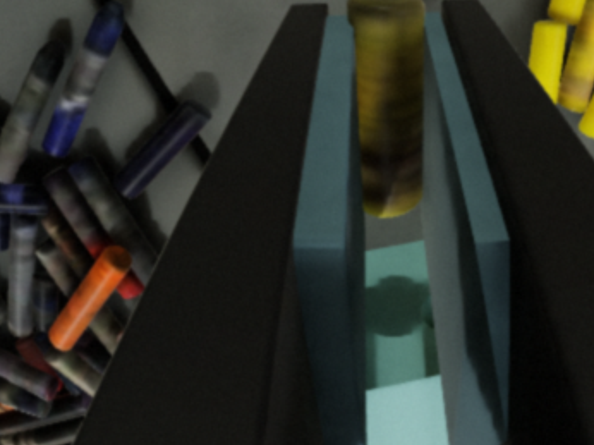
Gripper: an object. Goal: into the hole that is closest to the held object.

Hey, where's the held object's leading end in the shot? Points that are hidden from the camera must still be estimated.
[390, 204]
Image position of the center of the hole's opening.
[450, 310]
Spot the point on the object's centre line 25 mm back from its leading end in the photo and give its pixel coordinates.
[387, 14]
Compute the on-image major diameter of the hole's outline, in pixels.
60 px
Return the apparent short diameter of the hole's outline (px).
43 px
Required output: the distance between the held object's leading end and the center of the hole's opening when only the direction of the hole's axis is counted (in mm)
29.2 mm
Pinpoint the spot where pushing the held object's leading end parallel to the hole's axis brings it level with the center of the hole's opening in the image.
[399, 349]
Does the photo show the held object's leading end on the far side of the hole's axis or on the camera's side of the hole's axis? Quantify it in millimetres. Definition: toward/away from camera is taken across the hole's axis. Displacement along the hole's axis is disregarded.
Camera's side, 8.0 mm
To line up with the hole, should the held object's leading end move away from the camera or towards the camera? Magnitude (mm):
Away, 8.0 mm
